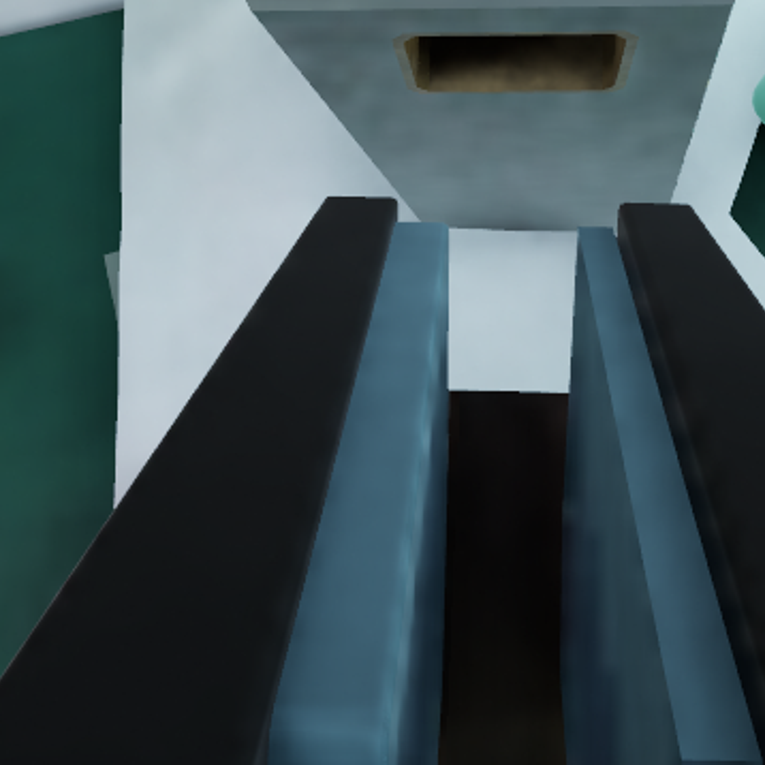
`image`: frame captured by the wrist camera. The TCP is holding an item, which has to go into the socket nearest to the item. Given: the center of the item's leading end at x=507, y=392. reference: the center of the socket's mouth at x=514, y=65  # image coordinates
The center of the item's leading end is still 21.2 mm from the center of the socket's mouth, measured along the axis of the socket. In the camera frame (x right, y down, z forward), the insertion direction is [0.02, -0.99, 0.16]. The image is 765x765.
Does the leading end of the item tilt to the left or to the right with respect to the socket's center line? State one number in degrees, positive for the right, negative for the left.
-0.3
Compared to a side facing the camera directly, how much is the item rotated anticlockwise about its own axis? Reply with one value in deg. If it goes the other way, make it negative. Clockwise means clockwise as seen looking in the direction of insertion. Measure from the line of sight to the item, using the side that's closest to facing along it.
-12.9
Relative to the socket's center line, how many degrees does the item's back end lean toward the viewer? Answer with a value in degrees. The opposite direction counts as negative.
-0.1
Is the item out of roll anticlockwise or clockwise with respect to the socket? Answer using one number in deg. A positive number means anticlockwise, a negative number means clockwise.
-17.4
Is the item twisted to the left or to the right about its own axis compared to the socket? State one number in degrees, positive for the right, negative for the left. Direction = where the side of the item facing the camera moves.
17.4
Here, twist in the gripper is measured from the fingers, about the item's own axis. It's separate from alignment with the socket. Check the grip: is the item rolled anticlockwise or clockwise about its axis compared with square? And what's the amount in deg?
11.7° clockwise
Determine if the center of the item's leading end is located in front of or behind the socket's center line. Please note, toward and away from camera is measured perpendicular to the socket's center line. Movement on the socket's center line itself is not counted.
behind
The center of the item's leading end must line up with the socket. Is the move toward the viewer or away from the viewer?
toward
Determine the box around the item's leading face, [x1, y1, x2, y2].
[435, 389, 583, 395]
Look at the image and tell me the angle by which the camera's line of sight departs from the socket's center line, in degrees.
70.9
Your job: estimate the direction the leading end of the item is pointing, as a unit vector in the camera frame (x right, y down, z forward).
[0.02, -0.99, 0.16]
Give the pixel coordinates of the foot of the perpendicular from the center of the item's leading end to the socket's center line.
x=507, y=390
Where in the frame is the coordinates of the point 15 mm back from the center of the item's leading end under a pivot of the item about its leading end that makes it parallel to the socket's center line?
x=502, y=630
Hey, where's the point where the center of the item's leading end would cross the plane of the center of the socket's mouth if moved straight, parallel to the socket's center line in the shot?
x=514, y=81
